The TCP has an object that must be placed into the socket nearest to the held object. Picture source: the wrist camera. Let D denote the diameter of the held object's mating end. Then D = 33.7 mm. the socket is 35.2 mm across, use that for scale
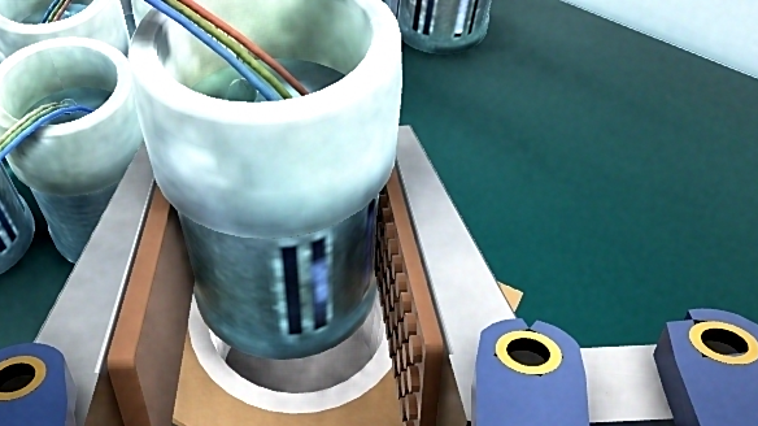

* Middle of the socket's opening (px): (297,311)
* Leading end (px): (286,283)
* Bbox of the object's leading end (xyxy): [196, 216, 377, 361]
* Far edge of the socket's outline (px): (294,240)
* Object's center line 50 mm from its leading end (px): (265,47)
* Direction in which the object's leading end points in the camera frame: [0.04, 0.62, 0.79]
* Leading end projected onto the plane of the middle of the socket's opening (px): (287,311)
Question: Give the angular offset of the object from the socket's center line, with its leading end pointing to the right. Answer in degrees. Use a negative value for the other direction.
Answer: 1
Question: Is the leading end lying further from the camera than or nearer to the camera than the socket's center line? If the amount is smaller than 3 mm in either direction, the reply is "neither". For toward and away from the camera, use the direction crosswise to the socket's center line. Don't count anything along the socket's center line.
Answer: neither
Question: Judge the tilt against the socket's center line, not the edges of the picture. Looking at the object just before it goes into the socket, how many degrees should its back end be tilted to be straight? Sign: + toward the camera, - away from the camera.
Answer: +4°
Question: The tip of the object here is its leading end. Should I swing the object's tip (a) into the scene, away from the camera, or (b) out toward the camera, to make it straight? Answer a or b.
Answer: a
